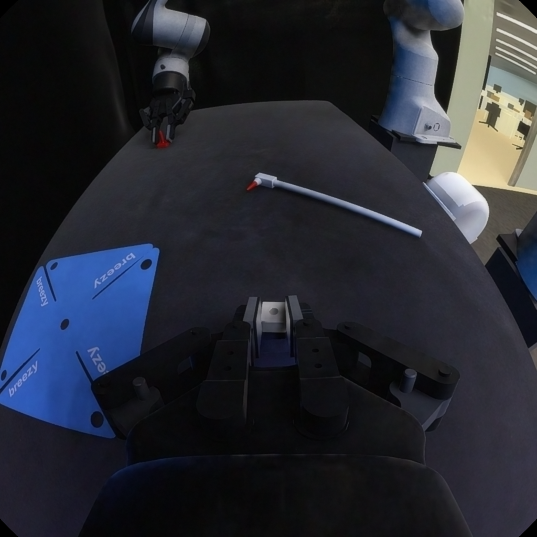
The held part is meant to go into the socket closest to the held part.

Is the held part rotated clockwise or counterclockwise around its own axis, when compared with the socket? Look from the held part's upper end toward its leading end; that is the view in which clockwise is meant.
clockwise
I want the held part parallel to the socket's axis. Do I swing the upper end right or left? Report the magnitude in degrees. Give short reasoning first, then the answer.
Leading end at (274, 322)
10 mm back along its center line: (273, 313)
If it were straight, that would be at (274, 315)
The difference has a component of 0.1 px left
At about 1.57 px/mm, that's 0.1 / 1.57 = 0.1 mm
Its upper end leans asin(0.1 / 10) = 1° that way, so its leading end points right
Answer: right, 1 degree
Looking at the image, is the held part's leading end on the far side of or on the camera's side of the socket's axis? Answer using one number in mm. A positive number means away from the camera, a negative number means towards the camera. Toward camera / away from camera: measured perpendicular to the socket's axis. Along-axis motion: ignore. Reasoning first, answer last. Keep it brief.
Leading end at (274, 322), socket at (272, 327)
Gap along the axis ≈ 2.4 mm
Pushed straight in, it lands at (274, 324)
Its miss has a component of 3.5 px away from the camera
Scale that way ≈ 1.31 px/mm
Offset = 3.5 / 1.31 = 2.7 mm
Answer: +2.7
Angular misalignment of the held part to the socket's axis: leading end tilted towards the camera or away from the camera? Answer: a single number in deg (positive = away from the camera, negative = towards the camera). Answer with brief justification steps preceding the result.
If it were straight, the held part would be seen about 28° from end-on
It's seen about 36° from end-on
Its upper end leans 36 - 28 = 8° away from the camera, so its leading end points towards the camera
Answer: -8
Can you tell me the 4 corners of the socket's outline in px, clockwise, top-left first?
(259, 317), (284, 315), (286, 338), (259, 340)
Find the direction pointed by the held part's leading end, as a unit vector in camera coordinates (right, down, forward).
[0.06, 0.75, 0.66]
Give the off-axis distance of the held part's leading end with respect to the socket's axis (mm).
3.1 mm
